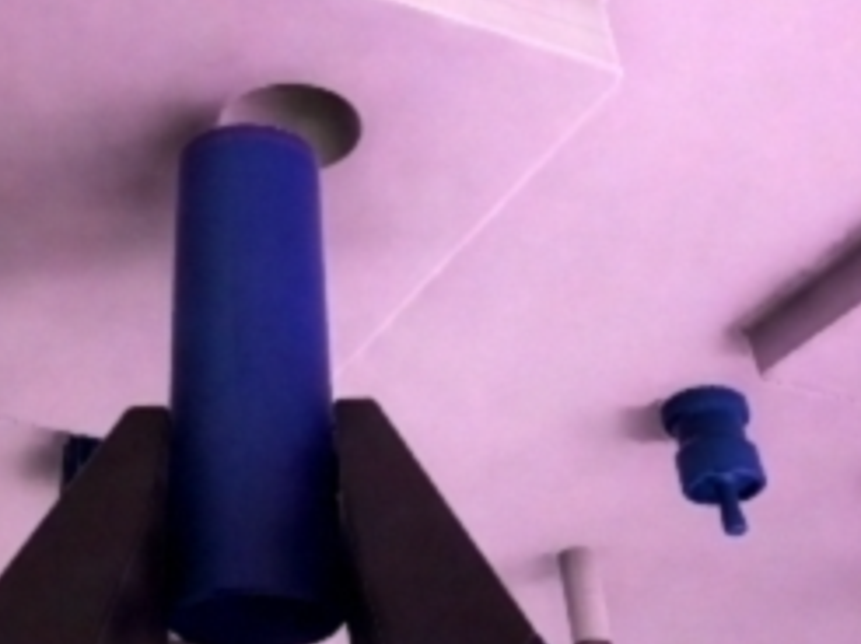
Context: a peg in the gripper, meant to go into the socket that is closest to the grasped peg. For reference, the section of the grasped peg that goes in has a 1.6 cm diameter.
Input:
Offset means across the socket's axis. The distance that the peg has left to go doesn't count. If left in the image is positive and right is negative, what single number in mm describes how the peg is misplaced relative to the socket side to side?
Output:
+5 mm
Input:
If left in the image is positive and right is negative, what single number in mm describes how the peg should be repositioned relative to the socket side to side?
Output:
-5 mm
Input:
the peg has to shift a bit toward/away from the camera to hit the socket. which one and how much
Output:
away, 3 mm
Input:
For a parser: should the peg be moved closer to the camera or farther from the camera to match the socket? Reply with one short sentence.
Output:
It should be moved farther from the camera.
